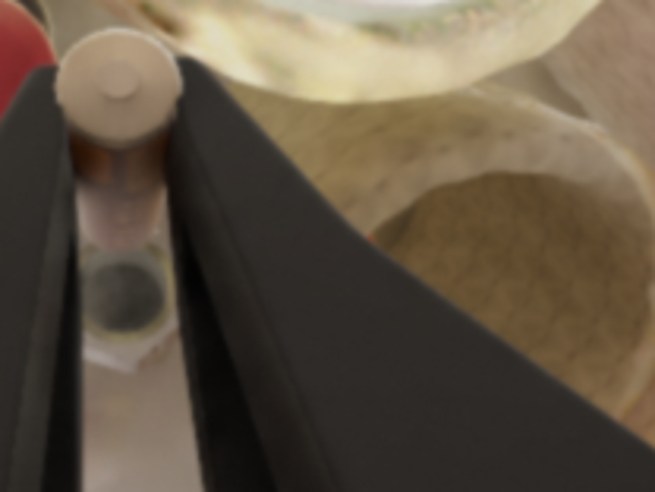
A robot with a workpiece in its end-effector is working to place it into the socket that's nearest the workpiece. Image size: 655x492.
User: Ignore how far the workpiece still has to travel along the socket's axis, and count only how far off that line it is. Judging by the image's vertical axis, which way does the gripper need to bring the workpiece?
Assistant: Down

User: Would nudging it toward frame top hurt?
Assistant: Yes

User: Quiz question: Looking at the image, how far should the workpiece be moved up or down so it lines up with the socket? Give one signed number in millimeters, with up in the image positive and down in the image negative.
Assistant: -3.2 mm

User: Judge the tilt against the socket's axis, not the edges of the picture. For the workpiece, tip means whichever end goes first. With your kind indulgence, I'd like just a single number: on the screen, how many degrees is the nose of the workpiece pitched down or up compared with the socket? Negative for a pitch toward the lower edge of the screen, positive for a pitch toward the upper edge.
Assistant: +2°

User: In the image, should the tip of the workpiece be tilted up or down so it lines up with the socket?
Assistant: down

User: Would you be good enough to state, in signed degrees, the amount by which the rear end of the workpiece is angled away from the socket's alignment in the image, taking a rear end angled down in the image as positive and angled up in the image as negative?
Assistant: +2°
